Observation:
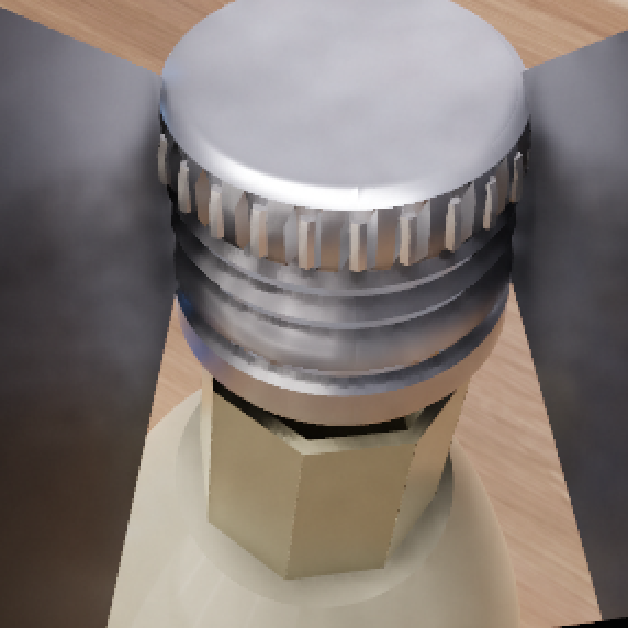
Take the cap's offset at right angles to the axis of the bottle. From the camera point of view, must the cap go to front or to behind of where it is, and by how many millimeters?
To front, 3.5 mm
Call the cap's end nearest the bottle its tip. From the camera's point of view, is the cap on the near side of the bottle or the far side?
The far side.
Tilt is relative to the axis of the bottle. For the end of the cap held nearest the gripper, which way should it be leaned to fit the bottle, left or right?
right
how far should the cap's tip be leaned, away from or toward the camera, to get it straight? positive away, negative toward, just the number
+3°
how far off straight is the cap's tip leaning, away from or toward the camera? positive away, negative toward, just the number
-3°
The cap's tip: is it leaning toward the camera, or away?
toward
